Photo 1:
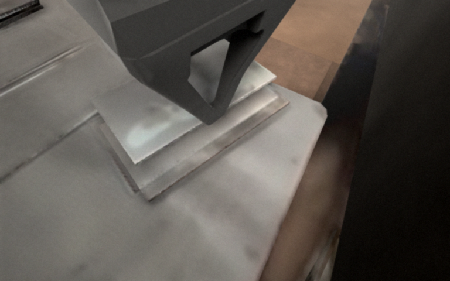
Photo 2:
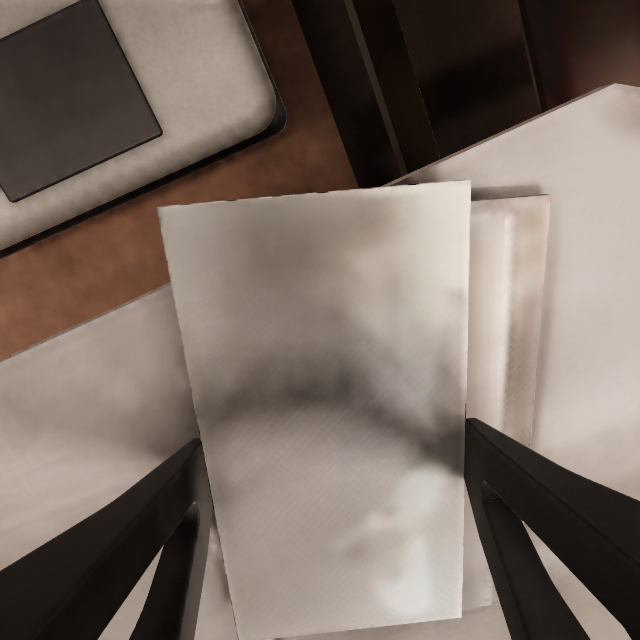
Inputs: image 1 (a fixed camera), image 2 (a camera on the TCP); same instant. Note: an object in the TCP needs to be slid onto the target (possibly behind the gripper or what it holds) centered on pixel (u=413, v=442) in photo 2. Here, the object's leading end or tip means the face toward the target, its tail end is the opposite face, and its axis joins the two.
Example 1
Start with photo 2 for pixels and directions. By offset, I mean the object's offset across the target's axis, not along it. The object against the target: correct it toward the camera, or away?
away
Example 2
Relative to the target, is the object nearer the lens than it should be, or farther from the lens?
Nearer
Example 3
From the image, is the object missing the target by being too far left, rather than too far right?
Yes
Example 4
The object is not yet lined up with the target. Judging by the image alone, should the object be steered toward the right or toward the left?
Toward the right
